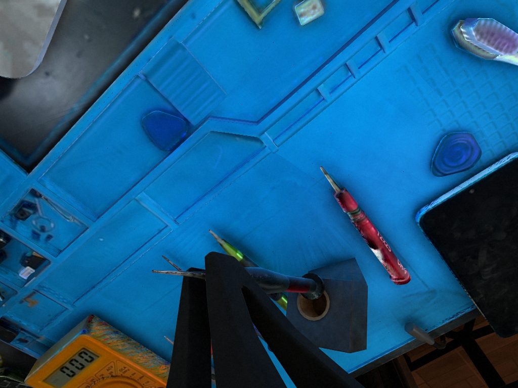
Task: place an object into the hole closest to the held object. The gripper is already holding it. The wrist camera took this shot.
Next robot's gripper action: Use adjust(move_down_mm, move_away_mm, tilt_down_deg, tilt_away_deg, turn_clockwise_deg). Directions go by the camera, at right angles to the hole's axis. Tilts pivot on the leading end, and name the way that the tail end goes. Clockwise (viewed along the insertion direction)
adjust(8.6, 0.1, -3, 1, 0)

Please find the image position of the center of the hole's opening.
(312, 302)

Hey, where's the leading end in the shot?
(313, 286)

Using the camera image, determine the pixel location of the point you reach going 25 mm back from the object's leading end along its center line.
(295, 284)

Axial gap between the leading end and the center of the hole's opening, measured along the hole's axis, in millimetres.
3 mm

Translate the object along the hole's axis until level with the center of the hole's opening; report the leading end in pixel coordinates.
(315, 286)

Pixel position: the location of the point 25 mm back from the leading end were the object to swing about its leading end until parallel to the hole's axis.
(295, 282)

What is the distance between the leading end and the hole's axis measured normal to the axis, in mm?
9
